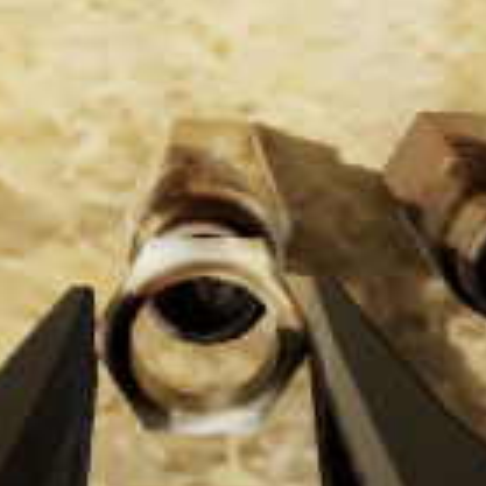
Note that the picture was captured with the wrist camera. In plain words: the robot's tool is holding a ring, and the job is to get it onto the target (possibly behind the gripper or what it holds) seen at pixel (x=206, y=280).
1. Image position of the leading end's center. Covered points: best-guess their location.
(204, 327)
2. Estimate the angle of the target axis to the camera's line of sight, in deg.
27
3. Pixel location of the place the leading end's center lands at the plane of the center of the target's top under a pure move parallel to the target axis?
(206, 270)
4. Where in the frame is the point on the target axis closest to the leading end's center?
(205, 339)
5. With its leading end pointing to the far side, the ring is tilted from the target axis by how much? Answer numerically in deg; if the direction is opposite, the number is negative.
-3
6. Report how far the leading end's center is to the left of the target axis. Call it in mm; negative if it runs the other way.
0.2
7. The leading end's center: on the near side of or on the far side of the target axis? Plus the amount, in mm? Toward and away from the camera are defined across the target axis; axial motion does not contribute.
1.6 mm to the near side
